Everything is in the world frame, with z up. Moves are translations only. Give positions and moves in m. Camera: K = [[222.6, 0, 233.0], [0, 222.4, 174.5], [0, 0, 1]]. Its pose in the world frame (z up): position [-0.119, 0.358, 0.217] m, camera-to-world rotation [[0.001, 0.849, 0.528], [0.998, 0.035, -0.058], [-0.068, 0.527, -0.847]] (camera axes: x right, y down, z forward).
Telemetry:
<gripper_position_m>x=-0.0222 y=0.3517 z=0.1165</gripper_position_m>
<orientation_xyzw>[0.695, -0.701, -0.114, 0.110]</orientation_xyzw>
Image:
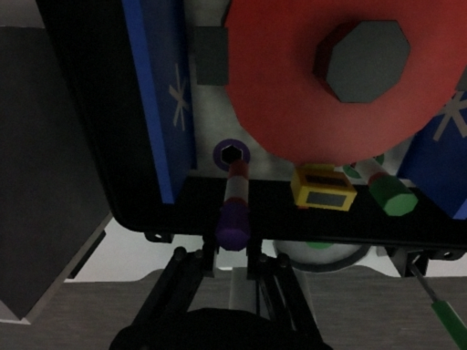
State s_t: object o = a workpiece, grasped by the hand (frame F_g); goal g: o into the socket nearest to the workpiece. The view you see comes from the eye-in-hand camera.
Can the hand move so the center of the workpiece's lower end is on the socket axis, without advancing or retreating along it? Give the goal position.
x=-0.0250 y=0.3440 z=0.1165
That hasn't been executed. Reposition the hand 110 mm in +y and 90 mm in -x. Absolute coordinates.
x=-0.1122 y=0.4617 z=0.1165
